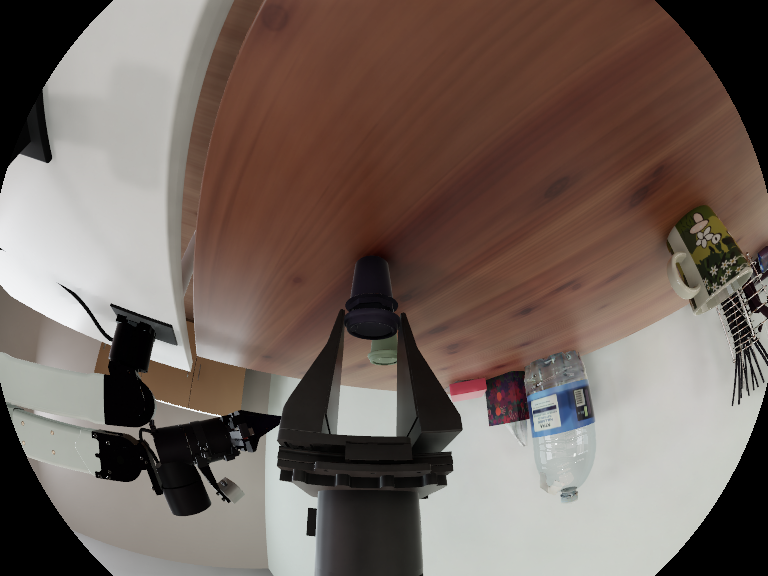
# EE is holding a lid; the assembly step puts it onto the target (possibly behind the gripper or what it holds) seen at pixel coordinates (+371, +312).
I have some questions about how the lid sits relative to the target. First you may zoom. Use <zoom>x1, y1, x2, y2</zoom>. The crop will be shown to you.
<zoom>320, 270, 420, 370</zoom>
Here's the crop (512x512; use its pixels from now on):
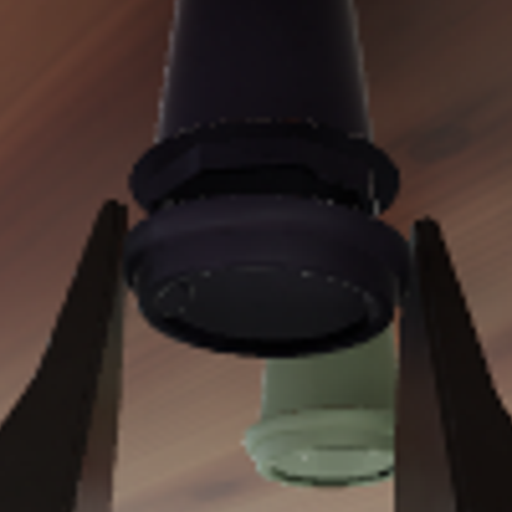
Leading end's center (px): x=267, y=260
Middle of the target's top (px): x=263, y=217
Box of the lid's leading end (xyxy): [120, 193, 415, 315]
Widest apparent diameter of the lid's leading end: 296 px
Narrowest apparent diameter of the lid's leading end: 121 px
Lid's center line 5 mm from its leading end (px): x=266, y=298
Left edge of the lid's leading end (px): x=120, y=254
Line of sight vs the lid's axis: 65.8°
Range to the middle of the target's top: 18.1 cm
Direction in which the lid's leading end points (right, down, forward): [0.01, -0.86, 0.52]
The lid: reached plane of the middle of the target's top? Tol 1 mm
No
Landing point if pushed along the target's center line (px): x=267, y=192
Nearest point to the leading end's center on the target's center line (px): x=263, y=283
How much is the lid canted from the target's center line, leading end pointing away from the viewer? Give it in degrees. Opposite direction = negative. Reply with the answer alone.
-0.2
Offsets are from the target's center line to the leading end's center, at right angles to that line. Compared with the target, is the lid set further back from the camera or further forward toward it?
Further forward
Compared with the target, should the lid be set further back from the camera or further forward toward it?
Further back
